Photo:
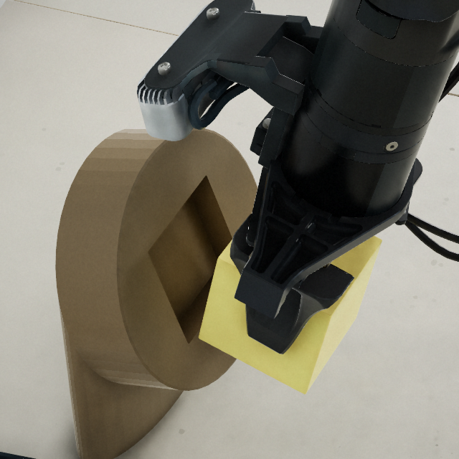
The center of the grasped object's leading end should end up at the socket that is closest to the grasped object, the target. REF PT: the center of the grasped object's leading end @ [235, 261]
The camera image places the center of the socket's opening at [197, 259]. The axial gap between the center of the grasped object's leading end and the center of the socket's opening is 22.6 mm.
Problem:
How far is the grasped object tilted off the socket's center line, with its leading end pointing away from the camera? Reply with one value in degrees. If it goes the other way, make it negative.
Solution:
-21
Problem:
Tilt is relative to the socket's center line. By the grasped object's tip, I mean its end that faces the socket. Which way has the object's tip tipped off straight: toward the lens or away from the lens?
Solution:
Toward the lens, by 21°.
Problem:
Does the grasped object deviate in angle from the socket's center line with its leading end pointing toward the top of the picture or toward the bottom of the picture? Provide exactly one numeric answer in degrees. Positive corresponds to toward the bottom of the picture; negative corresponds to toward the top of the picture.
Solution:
-23
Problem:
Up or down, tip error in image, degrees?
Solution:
Up 23°
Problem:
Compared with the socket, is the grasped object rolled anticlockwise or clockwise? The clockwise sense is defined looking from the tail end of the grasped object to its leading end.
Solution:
Clockwise
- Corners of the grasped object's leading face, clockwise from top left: [273, 184], [252, 265], [197, 338], [217, 257]
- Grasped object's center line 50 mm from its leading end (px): [325, 307]
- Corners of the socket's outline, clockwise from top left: [206, 174], [243, 266], [188, 344], [147, 251]
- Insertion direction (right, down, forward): [-0.83, -0.04, 0.55]
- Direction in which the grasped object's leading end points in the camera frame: [-0.87, -0.44, 0.21]
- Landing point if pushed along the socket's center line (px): [197, 259]
